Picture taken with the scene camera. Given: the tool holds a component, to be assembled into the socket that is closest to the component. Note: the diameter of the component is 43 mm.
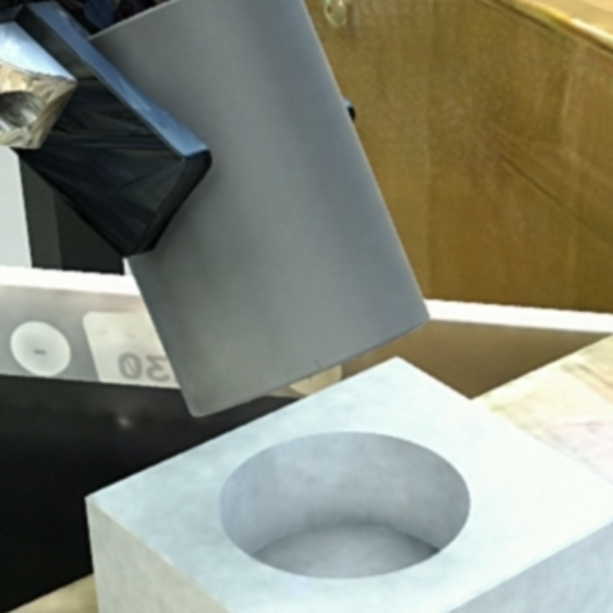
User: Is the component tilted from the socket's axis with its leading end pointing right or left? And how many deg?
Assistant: 20° right
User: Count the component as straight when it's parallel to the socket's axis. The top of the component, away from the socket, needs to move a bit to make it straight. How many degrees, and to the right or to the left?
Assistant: 20° to the right
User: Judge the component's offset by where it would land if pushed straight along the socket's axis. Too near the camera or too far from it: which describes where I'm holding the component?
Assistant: Too far from it.
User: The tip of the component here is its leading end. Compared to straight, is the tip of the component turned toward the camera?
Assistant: Yes
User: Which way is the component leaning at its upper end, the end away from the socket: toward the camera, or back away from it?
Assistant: Back away from it
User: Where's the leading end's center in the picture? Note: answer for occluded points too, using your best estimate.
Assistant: (311, 368)
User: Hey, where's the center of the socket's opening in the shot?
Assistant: (343, 501)
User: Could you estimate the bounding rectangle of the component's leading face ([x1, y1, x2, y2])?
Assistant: [193, 319, 431, 418]
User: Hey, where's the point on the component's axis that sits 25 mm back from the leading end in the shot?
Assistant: (254, 228)
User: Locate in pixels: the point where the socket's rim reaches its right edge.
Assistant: (470, 497)
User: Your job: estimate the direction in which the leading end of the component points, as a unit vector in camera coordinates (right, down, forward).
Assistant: [0.38, 0.92, 0.10]
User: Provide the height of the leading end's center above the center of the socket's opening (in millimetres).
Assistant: 26.2
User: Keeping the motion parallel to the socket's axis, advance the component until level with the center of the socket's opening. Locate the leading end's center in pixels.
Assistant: (316, 496)
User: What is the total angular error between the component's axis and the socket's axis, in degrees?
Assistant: 34
